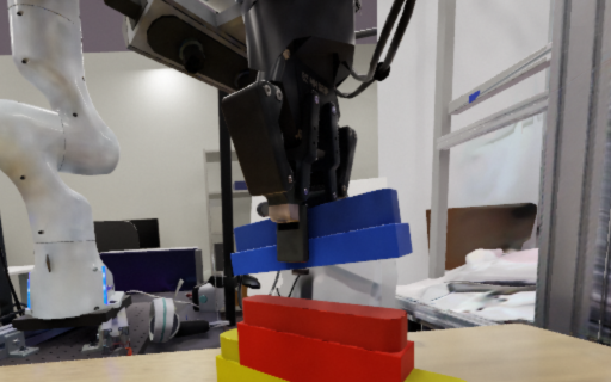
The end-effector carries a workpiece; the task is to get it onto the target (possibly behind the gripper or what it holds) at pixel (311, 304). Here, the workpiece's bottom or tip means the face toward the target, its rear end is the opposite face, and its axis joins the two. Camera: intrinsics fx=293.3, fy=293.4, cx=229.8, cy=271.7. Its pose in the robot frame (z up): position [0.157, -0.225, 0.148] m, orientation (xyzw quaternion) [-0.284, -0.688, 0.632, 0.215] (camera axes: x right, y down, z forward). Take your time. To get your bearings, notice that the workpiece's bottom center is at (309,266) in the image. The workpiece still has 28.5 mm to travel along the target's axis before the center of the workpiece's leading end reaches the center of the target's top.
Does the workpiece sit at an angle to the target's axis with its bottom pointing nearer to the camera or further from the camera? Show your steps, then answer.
If it were straight, the workpiece would be seen about 84° from end-on
It's seen about 87° from end-on
Its rear end leans 87 - 84 = 3° further from the camera, so its bottom points nearer to the camera
=> Nearer

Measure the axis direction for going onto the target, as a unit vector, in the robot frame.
[0.00, 0.00, -1.00]

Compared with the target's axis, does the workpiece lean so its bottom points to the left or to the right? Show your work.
Bottom at (309,266)
10 mm back along its center line: (307,252)
If it were straight, that would be at (308,252)
The difference has a component of 1.6 px to the left
At about 1.41 px/mm, that's 1.6 / 1.41 = 1.1 mm
Its rear end leans asin(1.1 / 10) = 6° that way, so its bottom points to the right
=> Right

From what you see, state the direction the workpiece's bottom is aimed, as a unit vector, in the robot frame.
[-0.02, 0.12, -0.99]

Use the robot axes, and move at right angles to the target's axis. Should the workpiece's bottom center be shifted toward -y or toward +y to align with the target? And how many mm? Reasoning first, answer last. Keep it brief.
Move to the right ≈ 0.5 mm, along [-0.55, 0.83, 0.00]
Move further from the camera ≈ -0.6 mm, along [-0.83, -0.55, 0.00]
y: 0.5 × 0.83 + -0.6 × -0.55 = 0.7 mm
=> 0.7 mm +y

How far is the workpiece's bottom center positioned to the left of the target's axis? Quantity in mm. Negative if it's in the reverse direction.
0.5

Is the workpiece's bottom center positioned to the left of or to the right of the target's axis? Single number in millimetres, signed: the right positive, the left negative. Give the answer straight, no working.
-0.5
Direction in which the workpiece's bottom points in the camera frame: [0.16, 0.99, 0.04]
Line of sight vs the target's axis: 77 degrees
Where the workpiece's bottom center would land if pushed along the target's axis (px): (310,303)
